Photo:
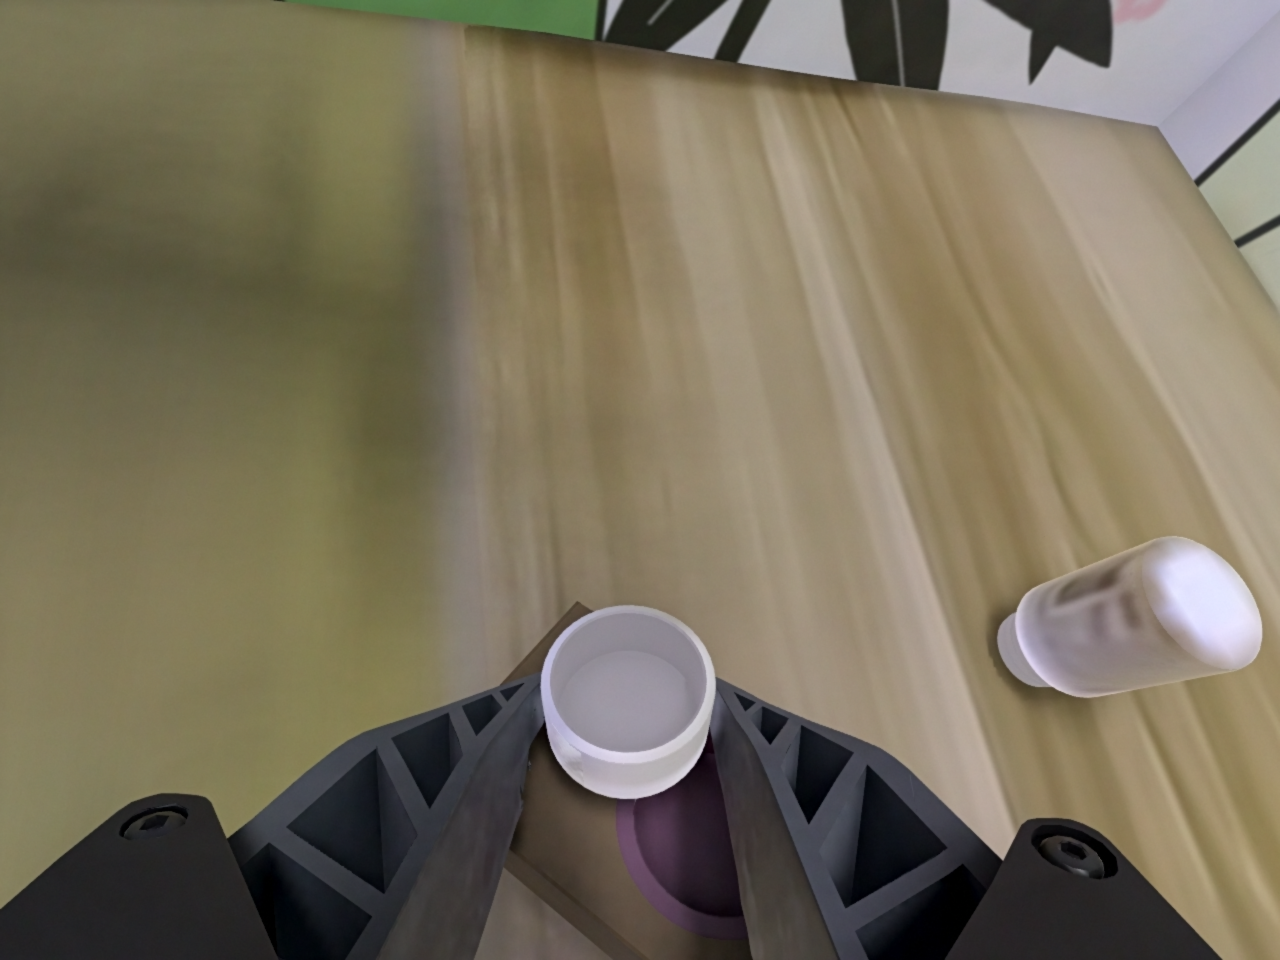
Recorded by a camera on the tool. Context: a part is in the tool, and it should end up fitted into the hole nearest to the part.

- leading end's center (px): [627, 718]
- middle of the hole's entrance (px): [718, 817]
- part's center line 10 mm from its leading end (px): [628, 688]
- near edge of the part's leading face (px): [600, 797]
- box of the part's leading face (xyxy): [547, 648, 707, 801]
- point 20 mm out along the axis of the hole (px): [739, 770]
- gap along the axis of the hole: 12.1 mm
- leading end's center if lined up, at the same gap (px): [730, 790]
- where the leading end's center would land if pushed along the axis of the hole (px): [623, 748]
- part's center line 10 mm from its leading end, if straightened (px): [631, 689]
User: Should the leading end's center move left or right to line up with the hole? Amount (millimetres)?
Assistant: 19.4 mm right
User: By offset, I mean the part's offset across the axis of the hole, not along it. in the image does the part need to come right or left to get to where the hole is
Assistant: right
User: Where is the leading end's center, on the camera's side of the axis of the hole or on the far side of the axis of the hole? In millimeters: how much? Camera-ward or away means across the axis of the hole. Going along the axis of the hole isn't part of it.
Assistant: 6.1 mm to the far side
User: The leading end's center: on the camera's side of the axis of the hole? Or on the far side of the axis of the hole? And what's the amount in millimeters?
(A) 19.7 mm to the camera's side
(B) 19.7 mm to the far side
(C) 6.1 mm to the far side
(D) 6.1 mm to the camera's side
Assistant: C
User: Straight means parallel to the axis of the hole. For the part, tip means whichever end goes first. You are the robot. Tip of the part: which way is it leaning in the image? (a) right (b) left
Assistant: a
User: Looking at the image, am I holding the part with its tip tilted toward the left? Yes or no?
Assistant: No
